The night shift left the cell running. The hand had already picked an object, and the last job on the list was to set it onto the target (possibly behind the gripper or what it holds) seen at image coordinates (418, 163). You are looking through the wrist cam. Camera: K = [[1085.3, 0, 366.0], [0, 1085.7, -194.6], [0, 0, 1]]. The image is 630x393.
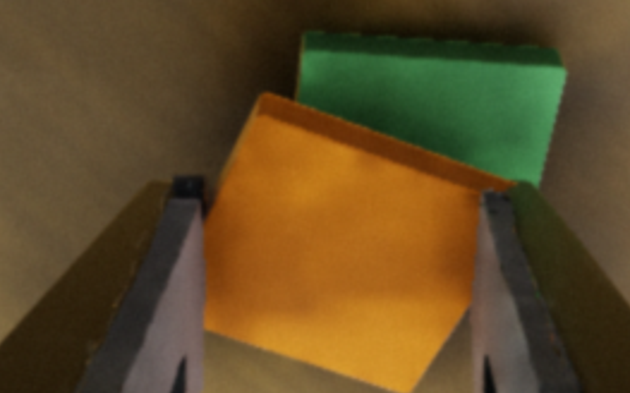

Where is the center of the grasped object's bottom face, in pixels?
(340, 236)
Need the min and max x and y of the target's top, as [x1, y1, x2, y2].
[277, 51, 569, 263]
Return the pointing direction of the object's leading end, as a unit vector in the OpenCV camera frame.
[0.02, -0.41, 0.91]
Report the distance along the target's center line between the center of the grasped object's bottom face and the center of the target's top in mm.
8.1 mm
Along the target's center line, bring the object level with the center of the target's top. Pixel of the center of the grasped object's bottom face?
(337, 171)
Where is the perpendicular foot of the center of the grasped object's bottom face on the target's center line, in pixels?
(427, 229)
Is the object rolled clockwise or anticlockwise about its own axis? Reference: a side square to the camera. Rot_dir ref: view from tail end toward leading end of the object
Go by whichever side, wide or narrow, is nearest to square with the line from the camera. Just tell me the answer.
clockwise
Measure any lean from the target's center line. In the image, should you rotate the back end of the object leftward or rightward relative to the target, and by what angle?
Rightward, 5°
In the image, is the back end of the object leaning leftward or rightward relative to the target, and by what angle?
Leftward, 5°
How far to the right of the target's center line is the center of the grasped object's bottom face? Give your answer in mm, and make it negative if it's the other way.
-7.8
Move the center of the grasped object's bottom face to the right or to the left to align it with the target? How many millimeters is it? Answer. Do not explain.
right, 7.8 mm
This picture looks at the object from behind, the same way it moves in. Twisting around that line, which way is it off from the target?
Clockwise.
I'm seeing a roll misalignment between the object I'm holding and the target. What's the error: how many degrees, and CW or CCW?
17° CW
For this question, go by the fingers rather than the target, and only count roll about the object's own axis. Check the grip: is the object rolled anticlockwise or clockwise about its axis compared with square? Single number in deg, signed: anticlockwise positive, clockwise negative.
-22
